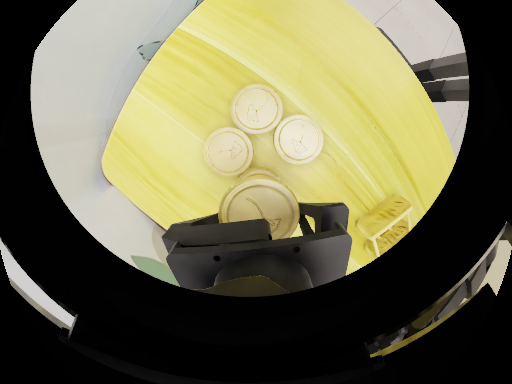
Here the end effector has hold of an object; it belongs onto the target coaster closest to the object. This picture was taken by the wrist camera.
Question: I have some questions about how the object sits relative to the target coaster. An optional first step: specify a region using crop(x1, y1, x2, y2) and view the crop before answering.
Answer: crop(190, 90, 350, 250)
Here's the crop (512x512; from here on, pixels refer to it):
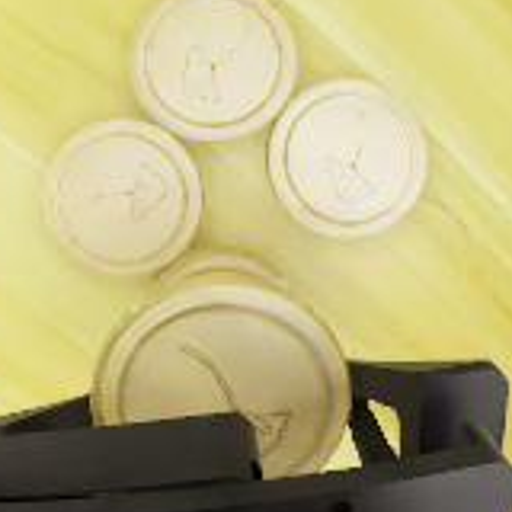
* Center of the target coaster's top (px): (221, 333)
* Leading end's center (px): (221, 395)
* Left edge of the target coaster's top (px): (139, 334)
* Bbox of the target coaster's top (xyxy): [140, 254, 302, 405]
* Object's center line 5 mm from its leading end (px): (221, 403)
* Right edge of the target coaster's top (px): (303, 332)
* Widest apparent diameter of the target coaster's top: 162 px
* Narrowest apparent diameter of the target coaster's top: 152 px
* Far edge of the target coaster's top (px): (222, 406)
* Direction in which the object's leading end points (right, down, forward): [0.00, -0.34, 0.94]
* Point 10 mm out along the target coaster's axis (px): (221, 340)
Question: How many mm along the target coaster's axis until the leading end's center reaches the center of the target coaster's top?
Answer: Unclear from this far: probably 82 to 111 mm. A closer look would help.
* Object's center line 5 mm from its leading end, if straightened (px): (221, 402)
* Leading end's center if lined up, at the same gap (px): (223, 438)
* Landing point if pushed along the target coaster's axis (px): (220, 302)
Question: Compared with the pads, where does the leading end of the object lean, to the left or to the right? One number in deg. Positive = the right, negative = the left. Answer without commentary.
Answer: 0
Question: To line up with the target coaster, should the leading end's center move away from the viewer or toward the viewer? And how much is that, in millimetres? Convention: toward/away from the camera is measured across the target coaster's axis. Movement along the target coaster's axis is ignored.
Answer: Away, 15.4 mm
